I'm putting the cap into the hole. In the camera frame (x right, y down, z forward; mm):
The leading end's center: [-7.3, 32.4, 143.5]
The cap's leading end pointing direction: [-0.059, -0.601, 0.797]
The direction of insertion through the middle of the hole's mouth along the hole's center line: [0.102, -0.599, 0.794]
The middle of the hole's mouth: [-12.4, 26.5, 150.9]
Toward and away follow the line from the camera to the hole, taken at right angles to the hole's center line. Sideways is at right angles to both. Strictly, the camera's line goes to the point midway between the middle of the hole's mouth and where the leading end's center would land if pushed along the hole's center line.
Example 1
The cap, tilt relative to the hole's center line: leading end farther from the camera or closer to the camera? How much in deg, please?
Farther, 2°

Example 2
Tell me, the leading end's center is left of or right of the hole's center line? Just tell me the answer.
Right

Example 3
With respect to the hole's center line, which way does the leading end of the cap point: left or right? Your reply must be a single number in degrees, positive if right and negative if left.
-9
